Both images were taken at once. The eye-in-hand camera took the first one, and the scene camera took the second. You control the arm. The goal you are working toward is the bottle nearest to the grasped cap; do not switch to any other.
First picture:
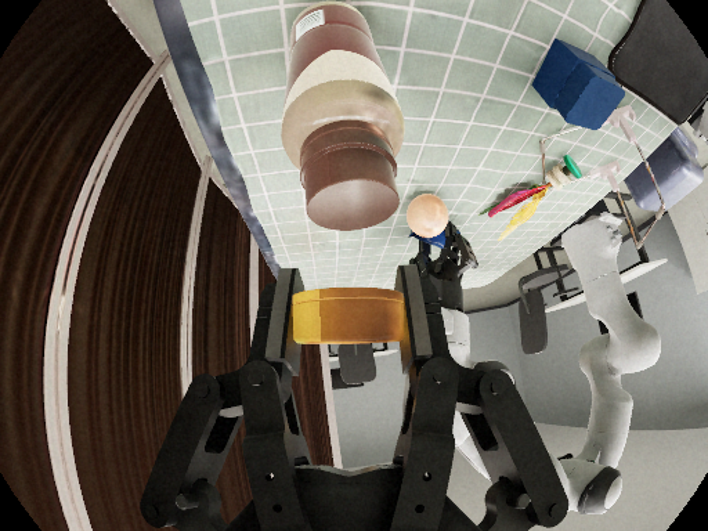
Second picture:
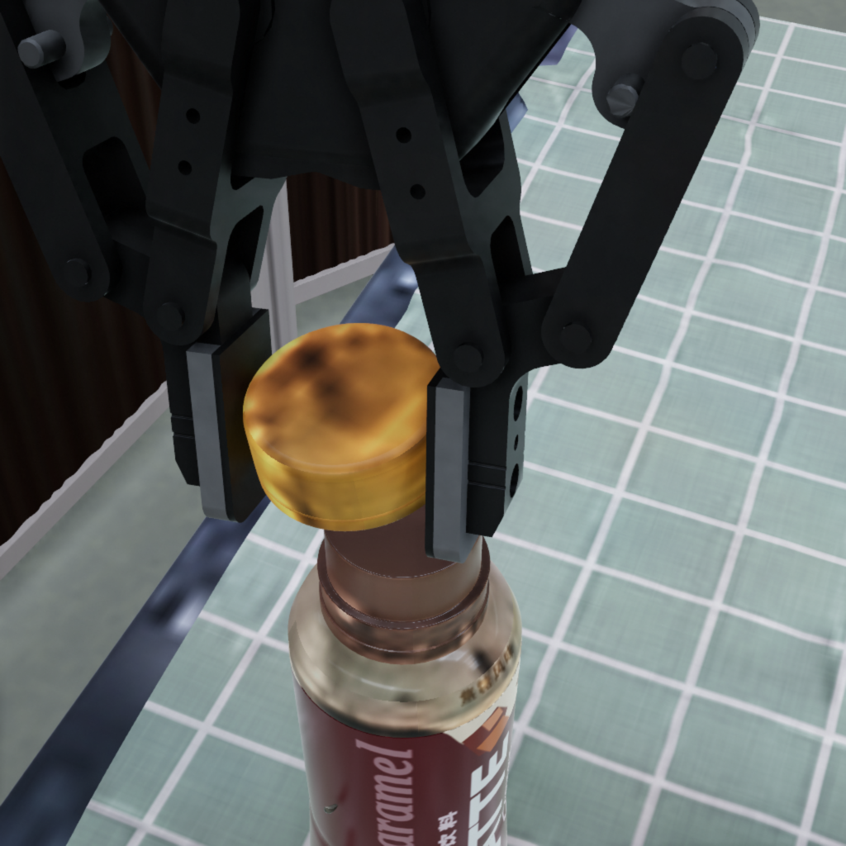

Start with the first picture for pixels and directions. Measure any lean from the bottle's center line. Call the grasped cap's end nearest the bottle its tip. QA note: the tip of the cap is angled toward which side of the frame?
Right
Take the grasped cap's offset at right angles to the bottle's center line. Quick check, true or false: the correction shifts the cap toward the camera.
True
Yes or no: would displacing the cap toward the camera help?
Yes
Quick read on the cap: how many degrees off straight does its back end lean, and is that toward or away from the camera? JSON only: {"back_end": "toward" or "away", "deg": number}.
{"back_end": "away", "deg": 6}
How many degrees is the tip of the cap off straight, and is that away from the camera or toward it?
6°, toward the camera
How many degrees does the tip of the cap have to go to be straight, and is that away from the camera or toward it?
6°, away from the camera
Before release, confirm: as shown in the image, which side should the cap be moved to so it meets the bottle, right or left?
Right
